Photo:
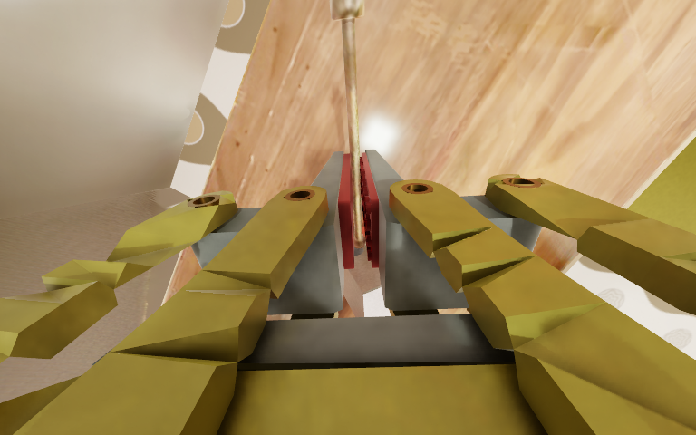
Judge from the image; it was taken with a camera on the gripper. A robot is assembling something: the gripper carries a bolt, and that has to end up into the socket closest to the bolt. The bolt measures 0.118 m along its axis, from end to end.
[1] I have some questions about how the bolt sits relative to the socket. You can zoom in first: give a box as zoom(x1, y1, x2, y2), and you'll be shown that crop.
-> zoom(310, 170, 410, 270)
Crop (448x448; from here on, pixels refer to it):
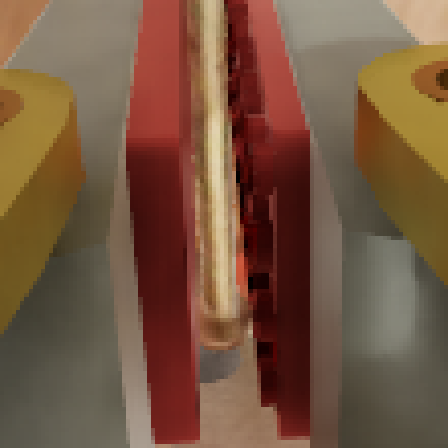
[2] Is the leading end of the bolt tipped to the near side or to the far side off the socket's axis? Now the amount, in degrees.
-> 10 degrees to the far side
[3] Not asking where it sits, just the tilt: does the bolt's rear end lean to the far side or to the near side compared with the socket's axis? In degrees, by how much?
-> 10 degrees to the near side
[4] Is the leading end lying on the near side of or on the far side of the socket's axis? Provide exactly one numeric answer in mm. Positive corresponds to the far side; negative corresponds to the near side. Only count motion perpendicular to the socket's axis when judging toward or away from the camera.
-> 3.0
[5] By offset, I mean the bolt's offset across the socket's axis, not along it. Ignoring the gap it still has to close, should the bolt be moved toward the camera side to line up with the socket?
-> Yes
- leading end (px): x=221, y=332
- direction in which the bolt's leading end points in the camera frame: [0.07, 0.77, 0.63]
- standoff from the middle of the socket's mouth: 1.9 mm
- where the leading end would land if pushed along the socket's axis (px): x=222, y=344
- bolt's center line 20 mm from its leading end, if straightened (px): x=213, y=204
